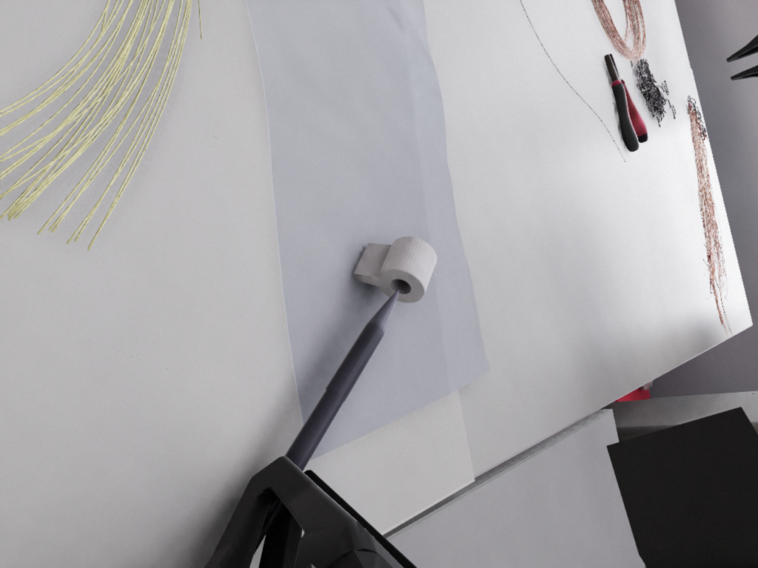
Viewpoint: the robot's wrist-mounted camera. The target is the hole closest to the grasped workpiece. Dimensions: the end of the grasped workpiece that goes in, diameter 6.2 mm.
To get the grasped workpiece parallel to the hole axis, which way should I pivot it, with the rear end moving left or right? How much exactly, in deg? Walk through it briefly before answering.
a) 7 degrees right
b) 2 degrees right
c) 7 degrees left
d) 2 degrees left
Leading end at (398, 289)
50 mm back along its center line: (347, 375)
If it were straight, that would be at (361, 383)
The difference has a component of 15.4 px left
At about 2.55 px/mm, that's 15.4 / 2.55 = 6.0 mm
Its rear end leans asin(6.0 / 50) = 7° that way, so its leading end points right
So: a
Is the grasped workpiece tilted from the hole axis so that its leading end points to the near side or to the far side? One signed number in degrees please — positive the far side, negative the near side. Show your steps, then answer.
If it were straight, the grasped workpiece would be seen about 53° from end-on
It's seen about 51° from end-on
Its rear end leans 53 - 51 = 2° to the near side, so its leading end points to the far side
So: 2
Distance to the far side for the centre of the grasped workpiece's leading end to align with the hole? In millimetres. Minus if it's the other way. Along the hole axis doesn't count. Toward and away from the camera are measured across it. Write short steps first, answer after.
Leading end at (398, 289), hole at (400, 286)
Gap along the axis ≈ 0.9 mm
Pushed straight in, it lands at (399, 288)
Its miss has a component of 2.1 px to the far side
Scale that way ≈ 1.37 px/mm
Offset = 2.1 / 1.37 = 1.5 mm
So: -1.5
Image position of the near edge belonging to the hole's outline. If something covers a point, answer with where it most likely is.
(403, 280)
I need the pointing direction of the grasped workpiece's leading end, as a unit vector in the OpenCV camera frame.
[0.42, -0.66, 0.62]
